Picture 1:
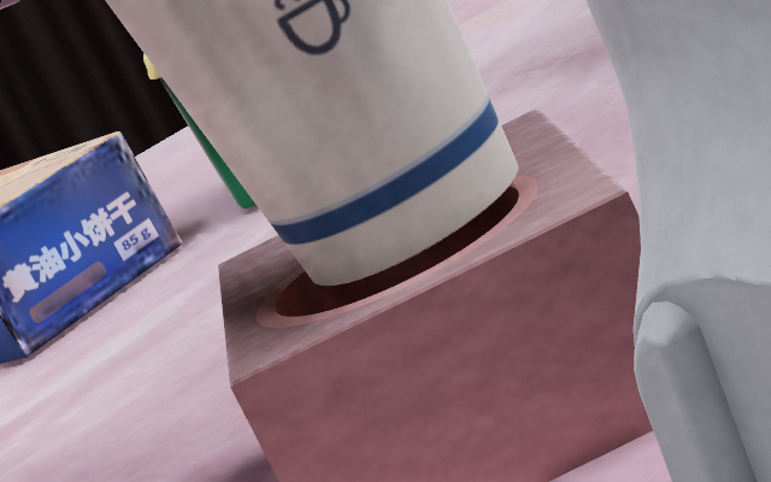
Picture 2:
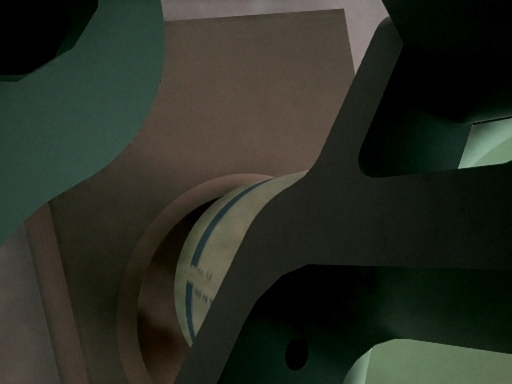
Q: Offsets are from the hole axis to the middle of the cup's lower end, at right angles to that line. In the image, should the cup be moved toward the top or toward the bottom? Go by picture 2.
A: Bottom

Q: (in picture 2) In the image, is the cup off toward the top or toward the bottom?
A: Top

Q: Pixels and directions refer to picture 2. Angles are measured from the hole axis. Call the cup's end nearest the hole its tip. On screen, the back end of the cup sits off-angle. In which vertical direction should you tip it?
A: Up

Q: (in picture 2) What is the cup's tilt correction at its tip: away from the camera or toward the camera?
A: The tip needs 3° toward the camera.

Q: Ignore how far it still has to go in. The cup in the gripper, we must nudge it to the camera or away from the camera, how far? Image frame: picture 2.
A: To the camera, 2.7 mm.
